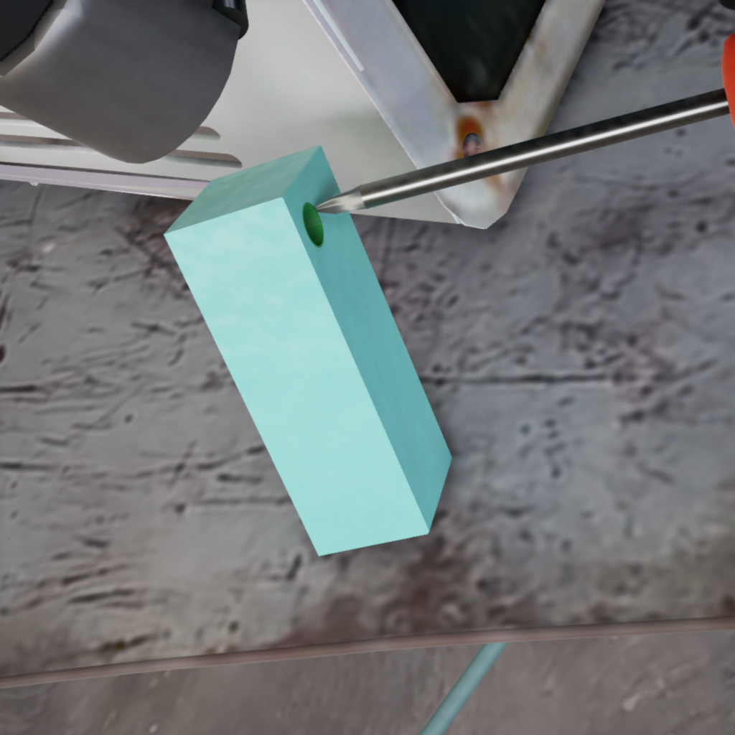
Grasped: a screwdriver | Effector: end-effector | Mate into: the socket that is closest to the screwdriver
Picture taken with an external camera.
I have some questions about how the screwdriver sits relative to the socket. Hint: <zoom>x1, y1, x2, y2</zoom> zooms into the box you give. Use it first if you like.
<zoom>280, 150, 410, 280</zoom>
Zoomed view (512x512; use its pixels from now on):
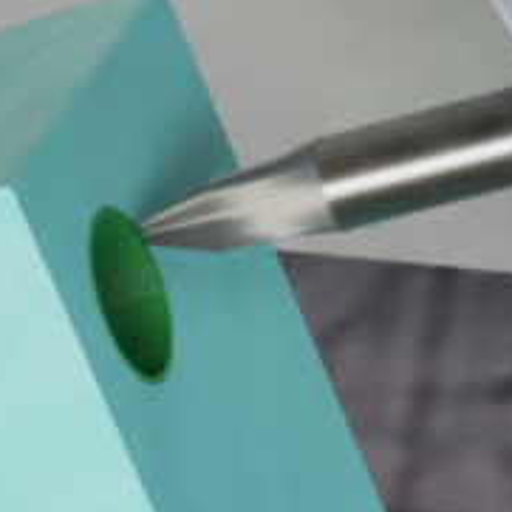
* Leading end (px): [147, 233]
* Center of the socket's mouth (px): [131, 295]
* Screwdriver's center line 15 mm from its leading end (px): [380, 171]
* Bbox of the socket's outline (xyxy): [92, 214, 169, 376]
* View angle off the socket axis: 68 deg
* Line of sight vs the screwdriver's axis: 75 deg
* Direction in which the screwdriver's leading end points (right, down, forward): [-0.94, 0.22, 0.26]
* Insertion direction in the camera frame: [-0.90, 0.23, 0.36]
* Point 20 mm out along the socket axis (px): [433, 203]
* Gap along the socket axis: 1 mm
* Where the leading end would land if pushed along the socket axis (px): [131, 238]
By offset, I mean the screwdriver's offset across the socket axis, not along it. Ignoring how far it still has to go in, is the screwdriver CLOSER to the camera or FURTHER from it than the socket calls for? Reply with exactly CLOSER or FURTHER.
FURTHER
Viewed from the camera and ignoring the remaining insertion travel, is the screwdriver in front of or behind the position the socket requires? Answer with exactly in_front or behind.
behind
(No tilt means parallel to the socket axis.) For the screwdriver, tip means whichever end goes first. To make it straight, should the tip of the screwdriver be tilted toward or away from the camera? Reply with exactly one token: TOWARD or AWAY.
AWAY
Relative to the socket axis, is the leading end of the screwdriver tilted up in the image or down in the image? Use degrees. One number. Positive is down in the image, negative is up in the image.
-2
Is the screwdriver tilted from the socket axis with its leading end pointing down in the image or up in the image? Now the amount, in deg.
Up, 2 deg
